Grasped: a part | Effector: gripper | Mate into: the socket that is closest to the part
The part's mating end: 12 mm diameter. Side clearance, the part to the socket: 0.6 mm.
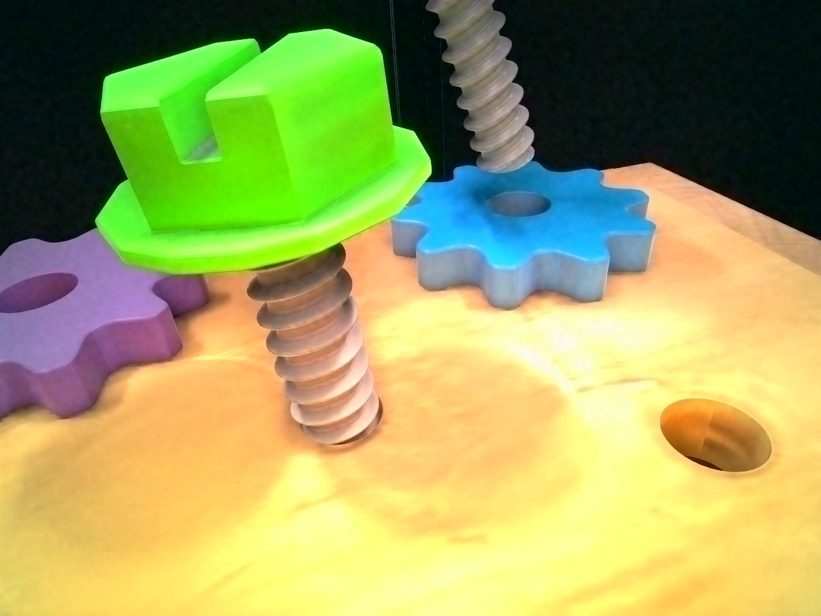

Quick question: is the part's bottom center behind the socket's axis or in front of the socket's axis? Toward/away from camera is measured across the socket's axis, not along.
in front
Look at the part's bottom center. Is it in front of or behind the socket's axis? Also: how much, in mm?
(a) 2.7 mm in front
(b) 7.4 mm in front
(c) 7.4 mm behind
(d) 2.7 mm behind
b
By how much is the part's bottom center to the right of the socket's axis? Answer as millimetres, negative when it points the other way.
-2.7
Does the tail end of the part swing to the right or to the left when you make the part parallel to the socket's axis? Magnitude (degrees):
16° right
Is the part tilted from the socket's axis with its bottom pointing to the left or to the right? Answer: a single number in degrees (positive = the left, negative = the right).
-16
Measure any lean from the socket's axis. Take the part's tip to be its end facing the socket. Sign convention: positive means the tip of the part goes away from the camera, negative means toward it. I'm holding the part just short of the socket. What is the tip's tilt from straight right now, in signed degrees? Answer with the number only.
8
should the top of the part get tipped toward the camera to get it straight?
no
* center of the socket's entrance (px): (518, 203)
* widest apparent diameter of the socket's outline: 64 px
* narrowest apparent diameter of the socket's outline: 25 px
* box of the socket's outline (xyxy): [486, 191, 550, 216]
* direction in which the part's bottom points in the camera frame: [0.35, 0.73, 0.58]
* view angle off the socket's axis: 67°
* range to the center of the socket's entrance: 11.9 cm
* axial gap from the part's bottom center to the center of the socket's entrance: 11.3 mm
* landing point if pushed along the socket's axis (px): (504, 217)
